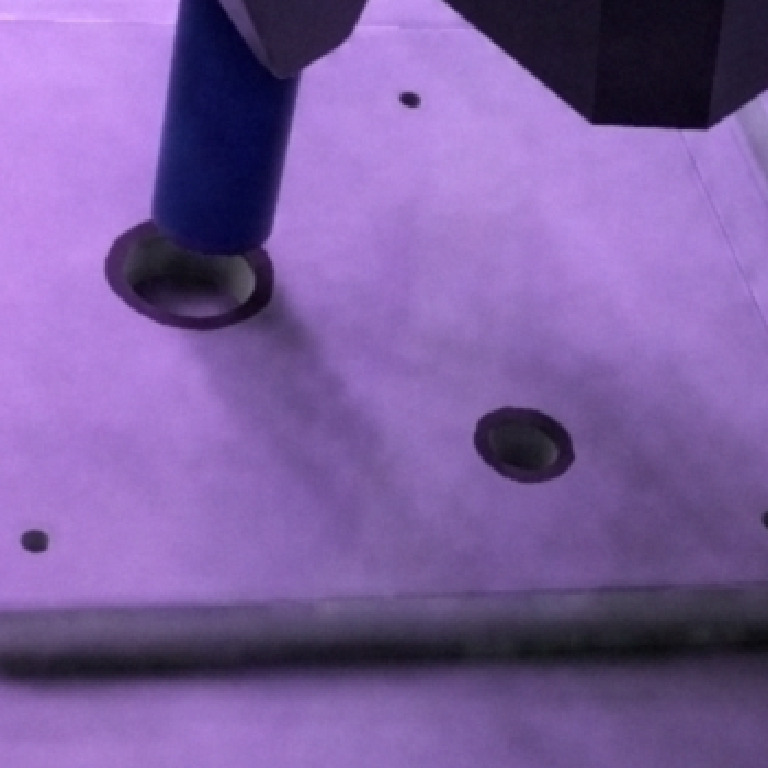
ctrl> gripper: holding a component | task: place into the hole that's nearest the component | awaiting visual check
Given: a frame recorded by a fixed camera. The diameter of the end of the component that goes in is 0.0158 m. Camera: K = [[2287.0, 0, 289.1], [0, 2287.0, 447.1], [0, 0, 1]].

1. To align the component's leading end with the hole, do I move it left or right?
left
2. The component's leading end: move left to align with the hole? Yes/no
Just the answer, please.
yes
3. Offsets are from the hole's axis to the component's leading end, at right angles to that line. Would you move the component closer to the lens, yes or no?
Yes
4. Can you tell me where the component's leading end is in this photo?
(211, 218)
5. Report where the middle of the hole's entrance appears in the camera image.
(190, 271)
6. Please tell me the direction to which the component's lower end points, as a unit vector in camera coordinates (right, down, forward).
[-0.15, 0.70, 0.70]
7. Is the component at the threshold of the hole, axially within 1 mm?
no
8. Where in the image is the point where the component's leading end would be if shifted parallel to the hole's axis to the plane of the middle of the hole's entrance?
(204, 263)
